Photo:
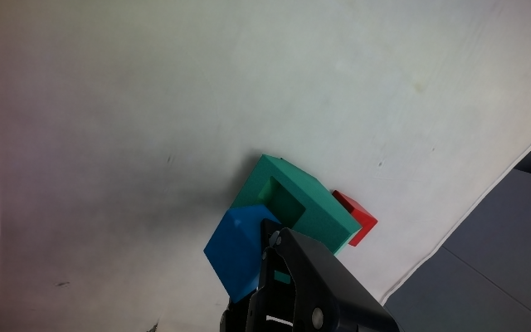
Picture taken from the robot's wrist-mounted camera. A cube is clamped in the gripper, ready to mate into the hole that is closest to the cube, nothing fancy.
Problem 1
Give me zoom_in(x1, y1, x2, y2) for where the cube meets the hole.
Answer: zoom_in(190, 132, 390, 332)
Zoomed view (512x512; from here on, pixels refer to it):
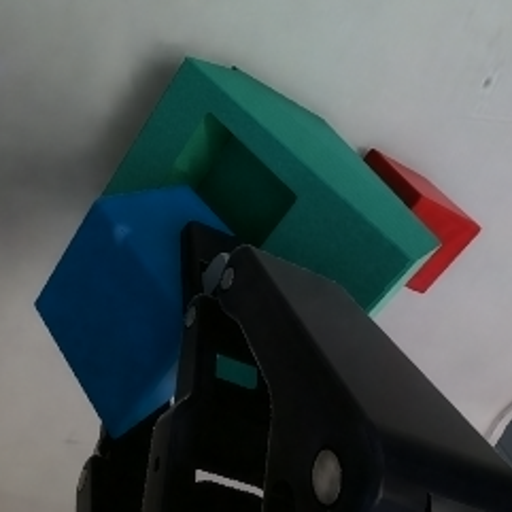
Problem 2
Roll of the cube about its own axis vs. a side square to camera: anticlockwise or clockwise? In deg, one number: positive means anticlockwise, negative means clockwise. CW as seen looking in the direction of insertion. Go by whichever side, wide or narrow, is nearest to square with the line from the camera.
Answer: 25
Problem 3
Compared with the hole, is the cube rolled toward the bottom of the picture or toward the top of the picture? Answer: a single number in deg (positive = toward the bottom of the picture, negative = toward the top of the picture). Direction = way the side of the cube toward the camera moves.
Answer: -1
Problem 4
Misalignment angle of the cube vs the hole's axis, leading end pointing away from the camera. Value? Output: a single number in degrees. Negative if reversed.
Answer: 1
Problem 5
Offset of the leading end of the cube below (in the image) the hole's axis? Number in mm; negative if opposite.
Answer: 26
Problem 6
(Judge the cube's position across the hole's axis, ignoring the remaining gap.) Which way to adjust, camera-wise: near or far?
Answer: Near.
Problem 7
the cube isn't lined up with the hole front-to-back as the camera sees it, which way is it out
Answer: back, away from the camera
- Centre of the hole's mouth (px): [214, 200]
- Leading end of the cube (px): [196, 274]
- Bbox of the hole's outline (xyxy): [148, 110, 298, 297]
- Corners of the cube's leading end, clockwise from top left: [187, 182], [279, 279], [206, 373], [129, 270]
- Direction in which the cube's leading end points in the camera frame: [0.58, 0.08, 0.81]
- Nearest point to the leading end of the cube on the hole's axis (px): [208, 200]
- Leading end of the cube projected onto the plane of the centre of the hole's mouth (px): [202, 272]
